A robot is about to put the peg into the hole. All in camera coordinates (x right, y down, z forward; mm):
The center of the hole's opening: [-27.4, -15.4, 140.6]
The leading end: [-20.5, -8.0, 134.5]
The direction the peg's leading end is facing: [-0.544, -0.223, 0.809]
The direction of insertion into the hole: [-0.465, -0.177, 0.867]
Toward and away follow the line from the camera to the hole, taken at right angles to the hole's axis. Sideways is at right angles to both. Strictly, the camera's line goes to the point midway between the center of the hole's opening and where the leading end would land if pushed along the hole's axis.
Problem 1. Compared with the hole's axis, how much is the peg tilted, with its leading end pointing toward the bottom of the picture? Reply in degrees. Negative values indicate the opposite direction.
-1

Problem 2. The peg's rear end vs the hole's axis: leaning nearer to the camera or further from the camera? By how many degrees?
Further, 6 degrees

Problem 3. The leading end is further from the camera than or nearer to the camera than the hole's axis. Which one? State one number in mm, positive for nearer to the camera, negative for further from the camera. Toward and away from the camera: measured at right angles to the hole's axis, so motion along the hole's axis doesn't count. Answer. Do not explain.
-4.6

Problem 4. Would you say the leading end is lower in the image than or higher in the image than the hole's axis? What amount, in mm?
Lower, 4.8 mm
